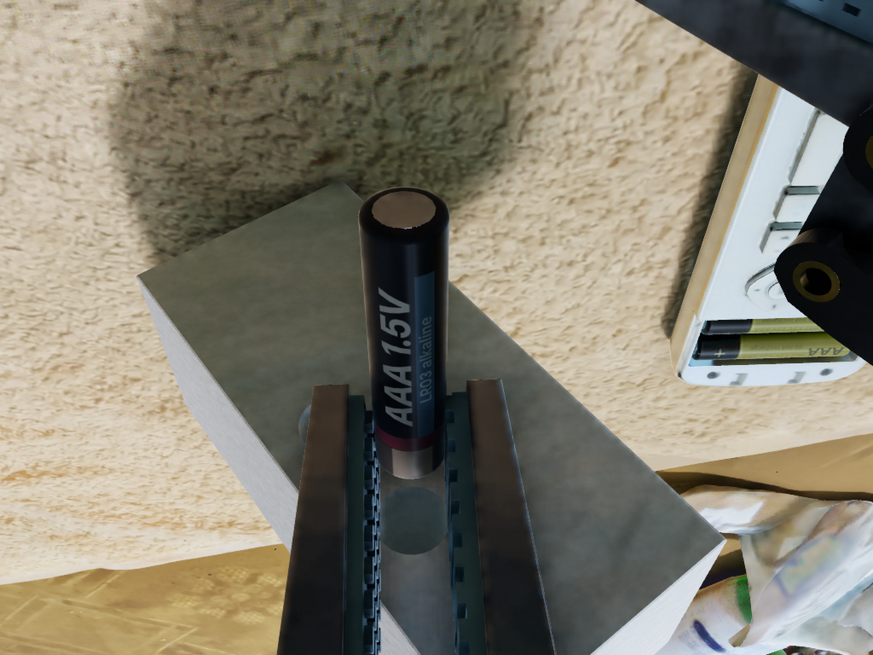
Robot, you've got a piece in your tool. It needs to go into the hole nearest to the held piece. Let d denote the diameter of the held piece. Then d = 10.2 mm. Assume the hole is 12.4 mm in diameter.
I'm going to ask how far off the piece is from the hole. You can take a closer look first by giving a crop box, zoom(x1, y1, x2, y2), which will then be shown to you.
zoom(170, 250, 560, 640)
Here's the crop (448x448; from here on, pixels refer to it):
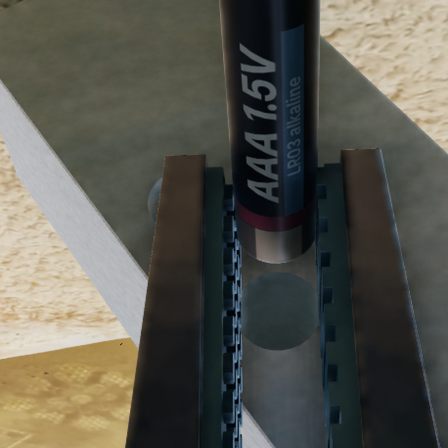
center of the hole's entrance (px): [278, 310]
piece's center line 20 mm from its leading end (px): [273, 129]
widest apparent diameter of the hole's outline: 86 px
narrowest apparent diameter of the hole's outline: 78 px
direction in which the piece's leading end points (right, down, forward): [0.00, 0.73, 0.68]
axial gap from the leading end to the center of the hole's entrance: 19.3 mm
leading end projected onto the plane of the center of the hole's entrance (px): [279, 309]
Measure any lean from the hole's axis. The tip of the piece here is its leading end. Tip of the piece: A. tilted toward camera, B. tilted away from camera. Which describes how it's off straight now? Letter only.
A
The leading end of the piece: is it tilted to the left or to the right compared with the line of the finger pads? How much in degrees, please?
left, 1°
